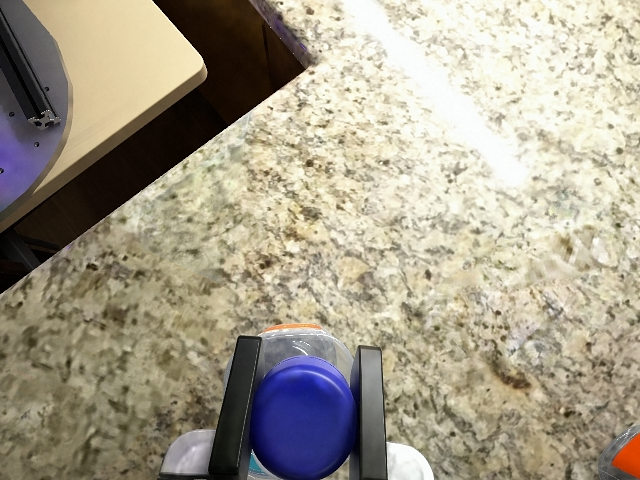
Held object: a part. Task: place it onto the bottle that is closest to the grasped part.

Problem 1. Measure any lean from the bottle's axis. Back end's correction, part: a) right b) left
a

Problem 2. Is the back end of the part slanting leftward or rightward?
It slants leftward.

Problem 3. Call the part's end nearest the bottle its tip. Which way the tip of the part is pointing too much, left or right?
It points too much to the right.

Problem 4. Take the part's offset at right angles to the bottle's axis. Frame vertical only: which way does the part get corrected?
Toward the bottom

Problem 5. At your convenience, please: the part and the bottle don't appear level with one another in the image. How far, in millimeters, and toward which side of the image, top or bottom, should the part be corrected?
Toward the bottom, 12 mm

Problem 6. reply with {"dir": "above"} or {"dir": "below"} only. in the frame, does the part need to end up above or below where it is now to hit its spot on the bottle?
{"dir": "below"}

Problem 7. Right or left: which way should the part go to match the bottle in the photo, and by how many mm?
Left, 5 mm
